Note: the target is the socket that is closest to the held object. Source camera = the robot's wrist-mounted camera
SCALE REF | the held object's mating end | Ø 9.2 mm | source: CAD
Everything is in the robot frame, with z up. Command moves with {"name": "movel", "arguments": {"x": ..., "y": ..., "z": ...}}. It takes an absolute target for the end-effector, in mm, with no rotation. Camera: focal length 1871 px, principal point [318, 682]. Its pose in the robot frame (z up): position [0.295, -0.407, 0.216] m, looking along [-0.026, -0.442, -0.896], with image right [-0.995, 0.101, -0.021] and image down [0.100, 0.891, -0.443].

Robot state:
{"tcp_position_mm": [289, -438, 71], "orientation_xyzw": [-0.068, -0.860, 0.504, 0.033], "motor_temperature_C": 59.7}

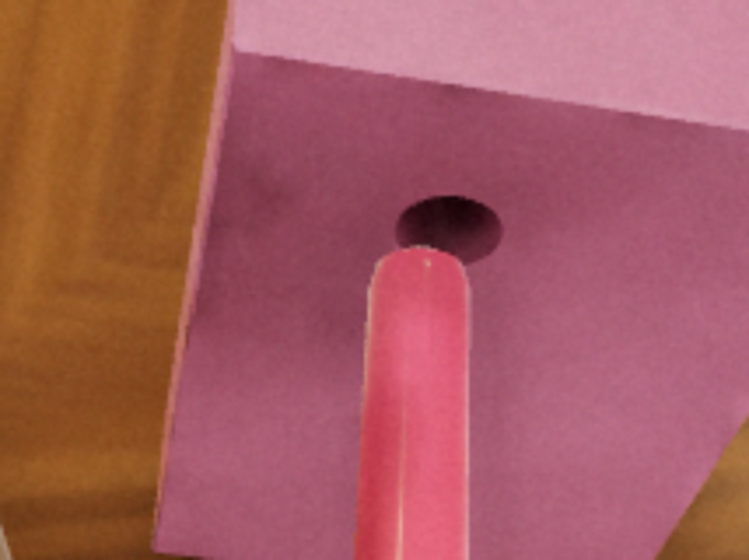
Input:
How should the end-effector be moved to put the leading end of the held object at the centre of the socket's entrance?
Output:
{"name": "movel", "arguments": {"x": 285, "y": -448, "z": 62}}
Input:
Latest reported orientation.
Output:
[-0.068, -0.860, 0.504, 0.033]
